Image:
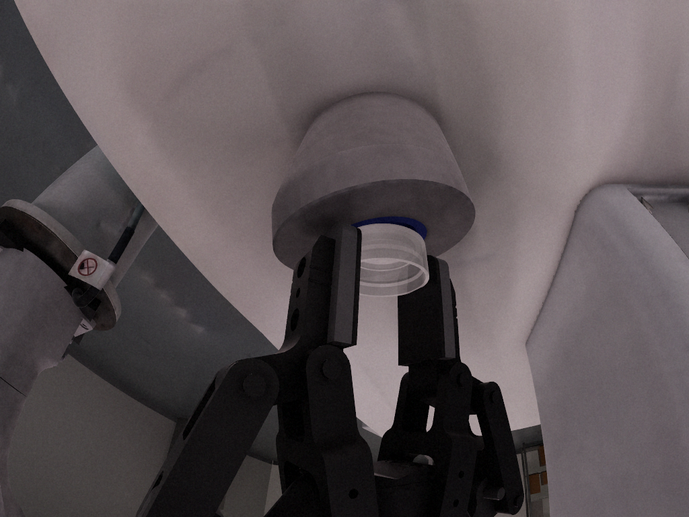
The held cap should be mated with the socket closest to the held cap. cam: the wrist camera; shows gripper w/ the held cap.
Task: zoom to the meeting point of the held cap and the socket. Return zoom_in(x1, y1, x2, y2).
zoom_in(280, 180, 430, 330)
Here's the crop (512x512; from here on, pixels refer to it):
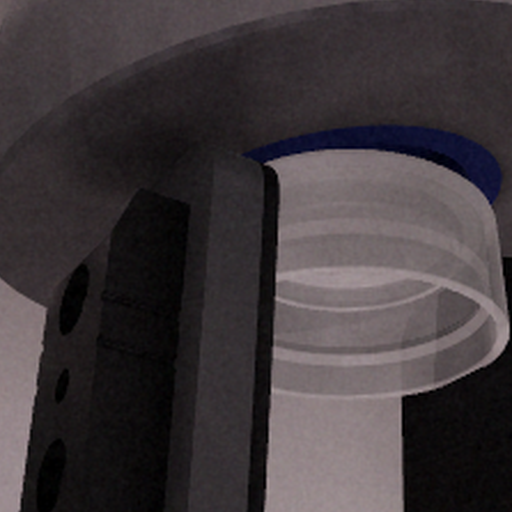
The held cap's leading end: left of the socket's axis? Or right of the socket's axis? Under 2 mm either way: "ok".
ok
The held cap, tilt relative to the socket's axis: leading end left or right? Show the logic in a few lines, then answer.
Leading end at (346, 228)
10 mm back along its center line: (347, 315)
If it were straight, that would be at (363, 317)
The difference has a component of 15.6 px left
At about 9.89 px/mm, that's 15.6 / 9.89 = 1.6 mm
Its tail end leans asin(1.6 / 10) = 9° that way, so its leading end points right
So: Right
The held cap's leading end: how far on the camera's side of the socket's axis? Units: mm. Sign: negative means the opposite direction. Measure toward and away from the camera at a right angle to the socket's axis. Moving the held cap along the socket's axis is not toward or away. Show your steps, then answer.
Leading end at (346, 228), socket at (330, 216)
Gap along the axis ≈ 5.1 mm
Pushed straight in, it lands at (337, 186)
Its miss has a component of 27.7 px closer to the camera
Scale that way ≈ 3.87 px/mm
Offset = 27.7 / 3.87 = 7.2 mm
So: 7.2
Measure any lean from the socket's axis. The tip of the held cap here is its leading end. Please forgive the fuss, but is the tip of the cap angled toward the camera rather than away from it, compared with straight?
No
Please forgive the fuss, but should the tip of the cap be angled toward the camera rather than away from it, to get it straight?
Yes
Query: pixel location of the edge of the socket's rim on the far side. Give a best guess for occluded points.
(341, 268)
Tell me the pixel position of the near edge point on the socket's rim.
(316, 149)
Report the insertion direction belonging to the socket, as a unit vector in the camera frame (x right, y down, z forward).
[-0.13, -0.91, 0.39]
